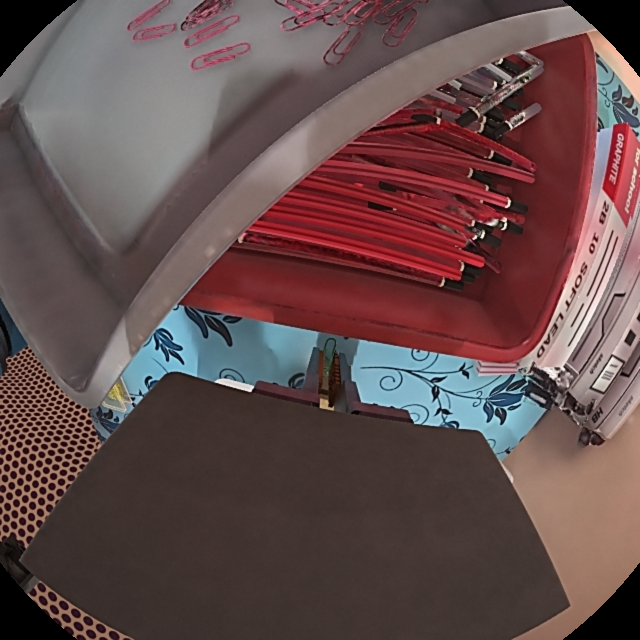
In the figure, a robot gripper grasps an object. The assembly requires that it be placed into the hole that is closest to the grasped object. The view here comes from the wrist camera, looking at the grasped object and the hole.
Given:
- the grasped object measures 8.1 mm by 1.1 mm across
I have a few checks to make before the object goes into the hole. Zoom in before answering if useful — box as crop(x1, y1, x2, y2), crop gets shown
crop(260, 330, 360, 430)
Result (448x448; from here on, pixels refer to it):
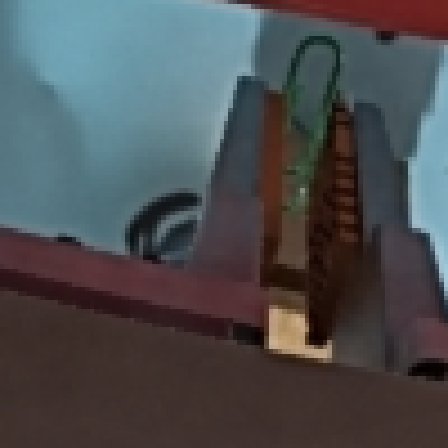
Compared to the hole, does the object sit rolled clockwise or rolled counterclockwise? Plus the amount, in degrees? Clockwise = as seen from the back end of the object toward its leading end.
Unclear from this view: somewhere between 17 degrees clockwise and 17 degrees counterclockwise. I'd look again from closer, or from another side.
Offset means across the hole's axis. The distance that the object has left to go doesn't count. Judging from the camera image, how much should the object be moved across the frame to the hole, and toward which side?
6 mm toward the right
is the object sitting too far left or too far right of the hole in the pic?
too far left
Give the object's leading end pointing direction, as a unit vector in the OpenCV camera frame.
[-0.27, 0.90, 0.34]
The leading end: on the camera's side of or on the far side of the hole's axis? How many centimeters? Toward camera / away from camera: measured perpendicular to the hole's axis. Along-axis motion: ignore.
Camera's side, 0.8 cm
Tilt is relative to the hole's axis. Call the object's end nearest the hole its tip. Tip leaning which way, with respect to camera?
Toward the camera.
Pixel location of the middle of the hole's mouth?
[288, 278]
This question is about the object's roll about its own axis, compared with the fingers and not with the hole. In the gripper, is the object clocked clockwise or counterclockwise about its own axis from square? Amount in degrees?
Can't tell exactly from this view: probably between 21 degrees clockwise and 12 degrees counterclockwise. I'd look again from closer, or from another side.
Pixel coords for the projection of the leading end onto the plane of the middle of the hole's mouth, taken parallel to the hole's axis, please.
[243, 294]
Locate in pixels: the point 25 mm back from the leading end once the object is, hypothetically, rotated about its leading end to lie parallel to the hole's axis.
[322, 73]
